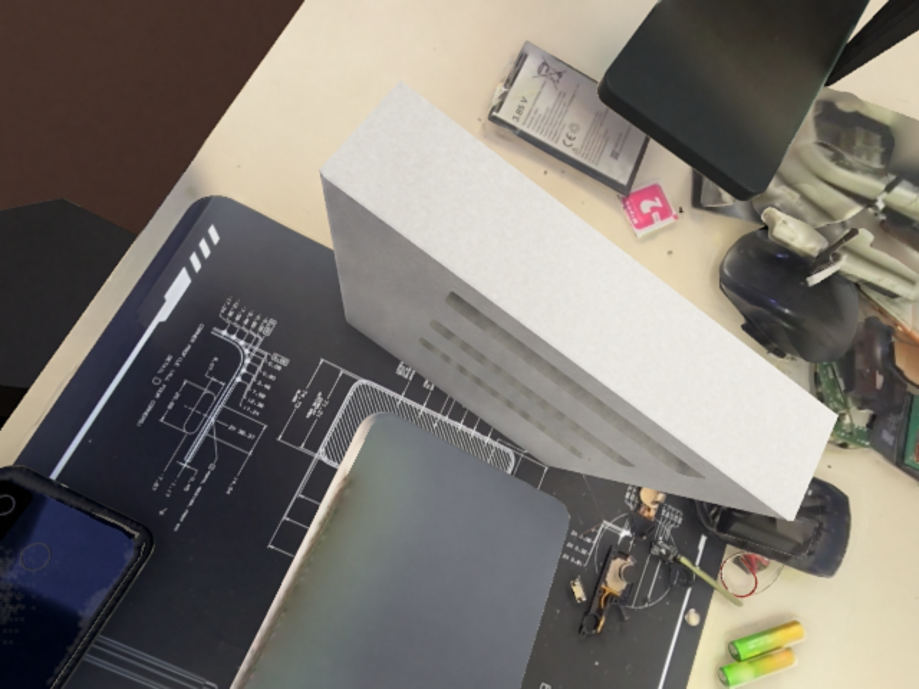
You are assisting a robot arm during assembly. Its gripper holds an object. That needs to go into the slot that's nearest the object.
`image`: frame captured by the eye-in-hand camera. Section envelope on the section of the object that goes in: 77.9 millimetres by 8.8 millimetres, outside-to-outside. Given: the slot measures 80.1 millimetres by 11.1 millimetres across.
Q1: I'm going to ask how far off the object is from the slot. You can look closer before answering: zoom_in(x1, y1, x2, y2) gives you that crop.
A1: zoom_in(210, 119, 780, 689)
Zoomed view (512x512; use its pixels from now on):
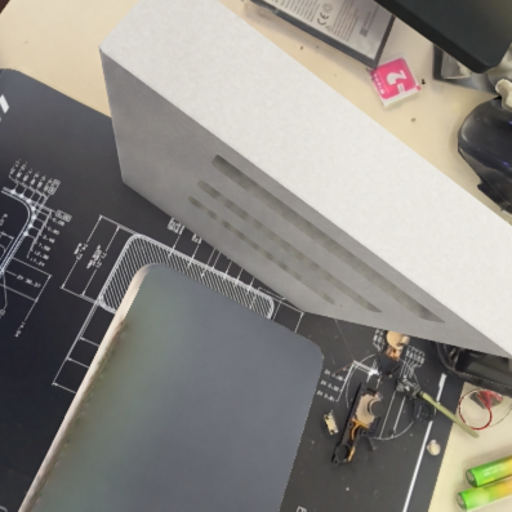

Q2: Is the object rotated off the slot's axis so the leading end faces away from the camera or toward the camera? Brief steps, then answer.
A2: If it were straight, the object would be seen about 86° from end-on
It's seen about 81° from end-on
Its tail end leans 86 - 81 = 5° toward the camera, so its leading end points away from the camera
Answer: Away

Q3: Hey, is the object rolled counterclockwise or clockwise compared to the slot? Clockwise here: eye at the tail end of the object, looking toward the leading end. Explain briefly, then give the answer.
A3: Across its leading end, its midline runs from (155,259) to (315,345)
Matched to the slot, that would run from (148,261) to (331,348)
So it's rolled about 15° clockwise
Answer: Clockwise

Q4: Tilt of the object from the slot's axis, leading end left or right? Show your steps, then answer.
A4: Leading end at (242,306)
50 mm back along its center line: (182,459)
If it were straight, that would be at (156,440)
The difference has a component of 32.0 px right
At about 3.28 px/mm, that's 32.0 / 3.28 = 9.8 mm
Its tail end leans asin(9.8 / 50) = 11° that way, so its leading end points left
Answer: Left
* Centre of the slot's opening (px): (288,248)
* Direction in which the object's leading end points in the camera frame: [0.38, -0.85, 0.35]
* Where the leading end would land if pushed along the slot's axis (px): (281,245)
